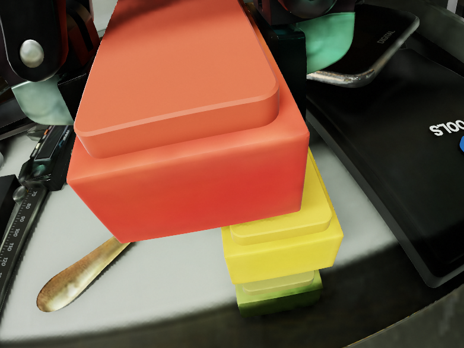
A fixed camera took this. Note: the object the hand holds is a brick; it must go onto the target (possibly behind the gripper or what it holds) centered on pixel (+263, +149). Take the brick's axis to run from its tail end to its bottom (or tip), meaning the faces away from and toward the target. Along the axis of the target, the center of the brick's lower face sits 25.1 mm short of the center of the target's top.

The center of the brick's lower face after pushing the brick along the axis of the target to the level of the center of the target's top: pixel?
(210, 179)
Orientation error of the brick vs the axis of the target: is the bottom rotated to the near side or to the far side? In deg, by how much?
5 deg to the far side
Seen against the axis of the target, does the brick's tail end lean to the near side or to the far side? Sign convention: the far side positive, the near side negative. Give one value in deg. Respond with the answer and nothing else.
-5
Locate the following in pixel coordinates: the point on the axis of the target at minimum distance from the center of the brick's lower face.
(259, 78)
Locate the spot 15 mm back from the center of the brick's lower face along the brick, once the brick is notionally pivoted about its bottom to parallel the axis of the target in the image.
(181, 49)
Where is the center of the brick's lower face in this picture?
(193, 107)
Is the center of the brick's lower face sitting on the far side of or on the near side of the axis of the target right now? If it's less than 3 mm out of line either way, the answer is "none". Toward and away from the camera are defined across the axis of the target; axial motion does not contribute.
near side
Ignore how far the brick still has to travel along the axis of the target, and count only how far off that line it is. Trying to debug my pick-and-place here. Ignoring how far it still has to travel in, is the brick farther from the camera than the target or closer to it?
Closer
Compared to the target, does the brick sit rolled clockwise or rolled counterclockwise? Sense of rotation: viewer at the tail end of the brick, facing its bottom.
counterclockwise
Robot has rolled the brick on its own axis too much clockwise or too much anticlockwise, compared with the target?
anticlockwise
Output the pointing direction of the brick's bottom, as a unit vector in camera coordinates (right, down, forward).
[0.11, 0.61, 0.78]
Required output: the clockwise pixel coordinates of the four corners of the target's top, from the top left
(212, 102), (284, 92), (337, 220), (229, 239)
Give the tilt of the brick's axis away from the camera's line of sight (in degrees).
51
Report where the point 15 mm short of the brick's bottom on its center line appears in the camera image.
(180, 53)
